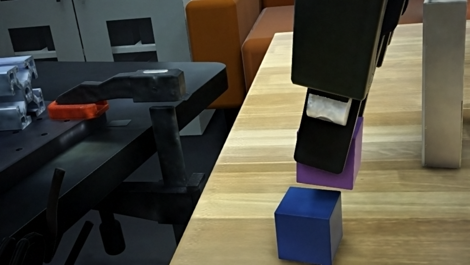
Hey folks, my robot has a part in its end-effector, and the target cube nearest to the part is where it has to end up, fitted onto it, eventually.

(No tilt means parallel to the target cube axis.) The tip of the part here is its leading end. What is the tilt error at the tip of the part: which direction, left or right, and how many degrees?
Left, 4°

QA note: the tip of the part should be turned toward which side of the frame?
Right

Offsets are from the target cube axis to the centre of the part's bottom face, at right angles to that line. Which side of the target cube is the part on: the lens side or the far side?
the far side

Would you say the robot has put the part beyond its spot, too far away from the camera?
Yes

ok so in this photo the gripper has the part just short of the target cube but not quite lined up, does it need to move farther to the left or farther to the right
farther to the left

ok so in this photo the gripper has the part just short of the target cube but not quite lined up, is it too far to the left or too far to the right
too far to the right
